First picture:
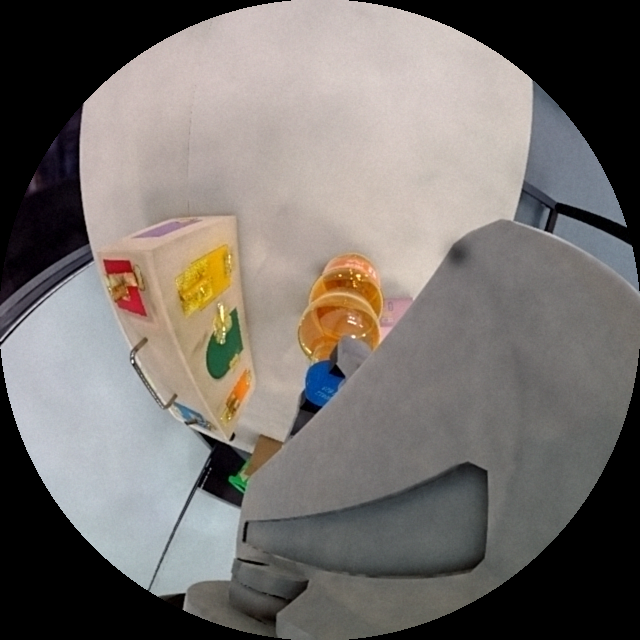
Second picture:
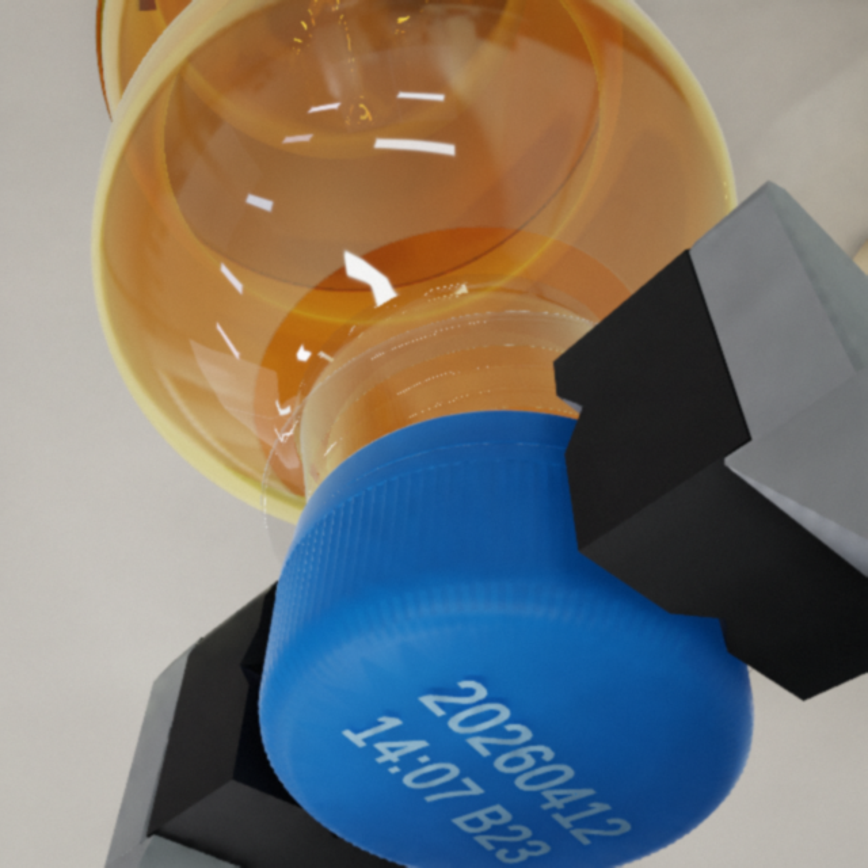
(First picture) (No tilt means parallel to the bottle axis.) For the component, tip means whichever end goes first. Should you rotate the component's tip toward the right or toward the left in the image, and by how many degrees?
Toward the right, 13°

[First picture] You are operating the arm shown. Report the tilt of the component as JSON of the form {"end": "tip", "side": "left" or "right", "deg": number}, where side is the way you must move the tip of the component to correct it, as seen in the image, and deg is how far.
{"end": "tip", "side": "right", "deg": 13}

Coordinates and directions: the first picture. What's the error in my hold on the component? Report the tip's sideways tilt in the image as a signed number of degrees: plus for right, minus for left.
-13°
